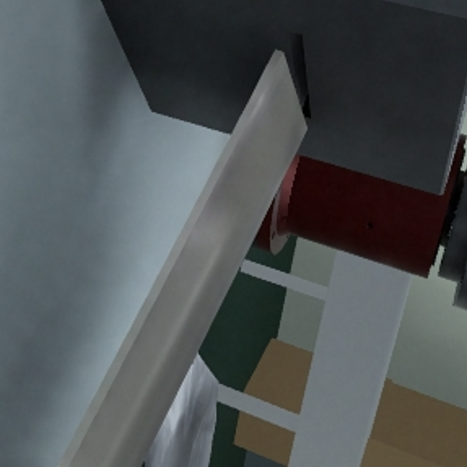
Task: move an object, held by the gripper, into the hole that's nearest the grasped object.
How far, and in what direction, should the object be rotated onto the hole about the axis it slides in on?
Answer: 4 degrees clockwise
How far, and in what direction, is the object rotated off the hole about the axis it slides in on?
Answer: 4 degrees counterclockwise
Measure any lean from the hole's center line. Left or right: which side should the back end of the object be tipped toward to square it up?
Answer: Right
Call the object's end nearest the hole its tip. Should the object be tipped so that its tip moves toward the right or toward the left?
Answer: Its tip should move toward the left.
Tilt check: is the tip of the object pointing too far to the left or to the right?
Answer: right
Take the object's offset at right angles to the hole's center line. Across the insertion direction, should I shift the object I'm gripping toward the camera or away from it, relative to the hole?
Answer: I should shift it toward the camera.
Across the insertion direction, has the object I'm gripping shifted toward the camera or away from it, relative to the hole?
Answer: It has shifted away from the camera.
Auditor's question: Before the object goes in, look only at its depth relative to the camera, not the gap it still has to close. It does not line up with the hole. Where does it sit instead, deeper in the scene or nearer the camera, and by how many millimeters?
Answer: Deeper in the scene, 1.8 mm
